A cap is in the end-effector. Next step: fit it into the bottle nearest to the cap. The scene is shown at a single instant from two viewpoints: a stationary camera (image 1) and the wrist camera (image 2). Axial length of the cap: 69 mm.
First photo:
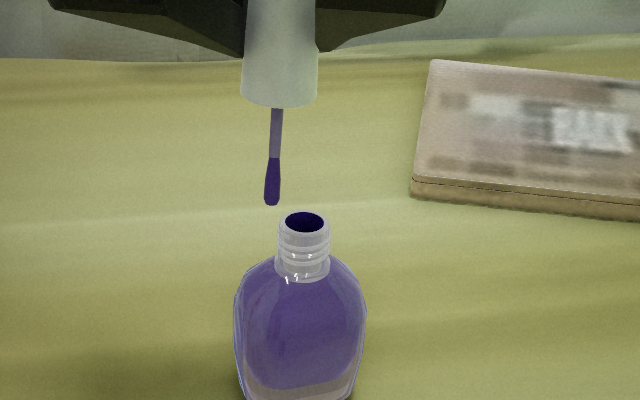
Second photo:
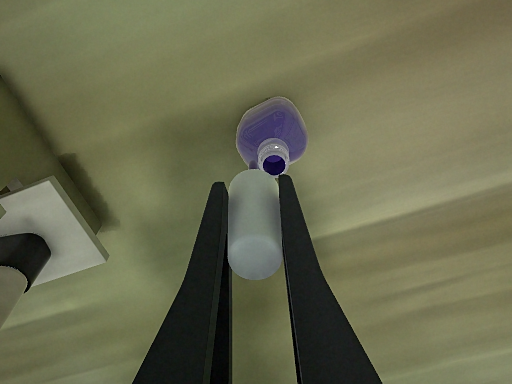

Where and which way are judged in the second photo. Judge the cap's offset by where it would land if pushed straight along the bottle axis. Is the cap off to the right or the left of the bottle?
It's off to the left.
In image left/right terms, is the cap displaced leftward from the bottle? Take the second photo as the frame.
Yes
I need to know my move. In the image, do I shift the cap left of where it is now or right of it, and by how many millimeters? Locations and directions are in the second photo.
Right of it, 8 mm
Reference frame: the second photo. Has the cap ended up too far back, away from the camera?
No
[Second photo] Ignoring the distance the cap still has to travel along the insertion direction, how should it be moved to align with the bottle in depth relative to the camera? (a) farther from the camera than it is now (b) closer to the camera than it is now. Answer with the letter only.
a
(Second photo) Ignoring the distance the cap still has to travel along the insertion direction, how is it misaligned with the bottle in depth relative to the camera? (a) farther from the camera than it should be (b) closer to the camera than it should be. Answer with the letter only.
b
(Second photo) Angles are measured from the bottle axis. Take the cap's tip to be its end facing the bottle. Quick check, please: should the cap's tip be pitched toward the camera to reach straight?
Yes
